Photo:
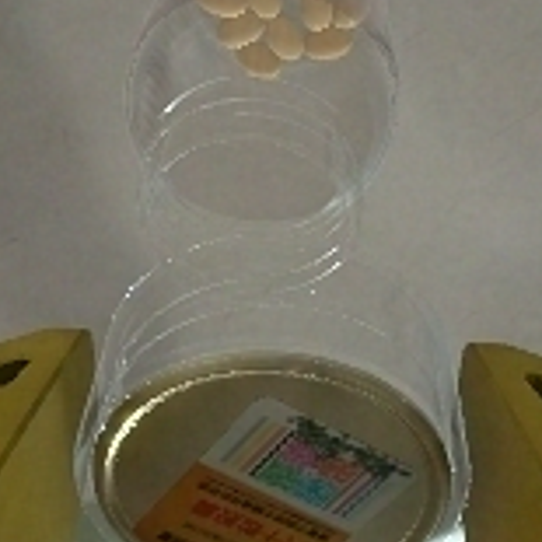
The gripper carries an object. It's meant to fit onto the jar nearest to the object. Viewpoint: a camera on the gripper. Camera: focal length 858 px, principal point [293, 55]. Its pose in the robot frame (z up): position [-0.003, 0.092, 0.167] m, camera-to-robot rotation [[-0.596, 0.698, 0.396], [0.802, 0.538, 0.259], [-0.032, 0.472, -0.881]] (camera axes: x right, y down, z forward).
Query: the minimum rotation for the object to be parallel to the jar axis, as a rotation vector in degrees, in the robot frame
[-1, 1, 0]

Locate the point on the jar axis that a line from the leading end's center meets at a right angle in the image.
[224, 400]

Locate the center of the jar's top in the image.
[246, 224]

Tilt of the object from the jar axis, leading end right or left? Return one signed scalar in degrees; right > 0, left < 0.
0

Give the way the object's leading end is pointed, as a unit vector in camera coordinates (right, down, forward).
[0.03, -0.45, 0.89]

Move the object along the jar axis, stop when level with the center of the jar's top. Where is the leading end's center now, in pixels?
[288, 197]

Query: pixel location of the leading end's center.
[277, 370]

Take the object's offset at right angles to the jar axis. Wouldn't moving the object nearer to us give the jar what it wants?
No

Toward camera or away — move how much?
5.7 mm away from the camera.

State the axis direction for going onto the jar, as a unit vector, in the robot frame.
[0.00, 0.00, -1.00]

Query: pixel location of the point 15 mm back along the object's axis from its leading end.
[270, 490]

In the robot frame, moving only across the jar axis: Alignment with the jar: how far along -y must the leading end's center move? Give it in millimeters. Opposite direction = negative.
1.9

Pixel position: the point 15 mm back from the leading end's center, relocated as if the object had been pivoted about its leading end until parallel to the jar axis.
[270, 493]

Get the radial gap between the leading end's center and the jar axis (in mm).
8.1 mm
